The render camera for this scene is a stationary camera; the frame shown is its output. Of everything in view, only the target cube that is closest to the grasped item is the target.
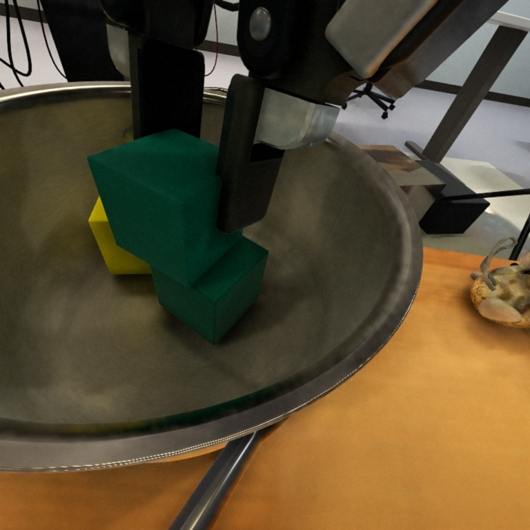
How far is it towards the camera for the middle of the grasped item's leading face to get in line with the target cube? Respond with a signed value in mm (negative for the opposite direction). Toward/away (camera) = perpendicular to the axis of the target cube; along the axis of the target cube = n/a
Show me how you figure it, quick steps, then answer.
Bottom at (183, 241), target cube at (211, 251)
Gap along the axis ≈ 0.6 mm
Pushed straight on, it lands at (183, 242)
Its miss has a component of 10.1 px further from the camera
Scale that way ≈ 2.04 px/mm
Offset = 10.1 / 2.04 = 5.0 mm
=> 5.0
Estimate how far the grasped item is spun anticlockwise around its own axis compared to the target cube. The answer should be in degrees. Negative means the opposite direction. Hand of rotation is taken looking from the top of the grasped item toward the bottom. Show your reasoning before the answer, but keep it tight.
Across its bottom, its midline runs from (150, 223) to (218, 259)
Matched to the target cube, that would run from (153, 221) to (216, 262)
So it's rolled about 5° anticlockwise
=> 5
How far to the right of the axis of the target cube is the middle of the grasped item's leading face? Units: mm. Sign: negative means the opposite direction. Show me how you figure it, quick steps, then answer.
Bottom at (183, 241), target cube at (211, 251)
Gap along the axis ≈ 0.6 mm
Pushed straight on, it lands at (183, 242)
Its miss has a component of 27.0 px to the left
Scale that way ≈ 3.02 px/mm
Offset = 27.0 / 3.02 = 8.9 mm
=> -8.9
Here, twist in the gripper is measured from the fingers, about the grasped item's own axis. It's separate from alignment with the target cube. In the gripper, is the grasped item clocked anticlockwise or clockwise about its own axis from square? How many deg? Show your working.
Across its bottom, its midline runs from (150, 223) to (218, 259)
Square in the fingers, that would run from (155, 221) to (215, 263)
So it's rolled about 7° anticlockwise
=> 7° anticlockwise
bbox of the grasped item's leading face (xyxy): [115, 205, 242, 288]
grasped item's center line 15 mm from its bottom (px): (180, 204)
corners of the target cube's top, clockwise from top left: (145, 253), (208, 214), (270, 250), (214, 302)
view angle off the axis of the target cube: 45°
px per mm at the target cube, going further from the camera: 2.1
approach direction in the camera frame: [-0.15, 0.67, 0.73]
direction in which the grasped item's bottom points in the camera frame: [-0.16, 0.68, 0.72]
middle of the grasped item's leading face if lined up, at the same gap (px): (211, 250)
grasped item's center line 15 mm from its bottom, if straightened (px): (180, 204)
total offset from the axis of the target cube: 10.2 mm
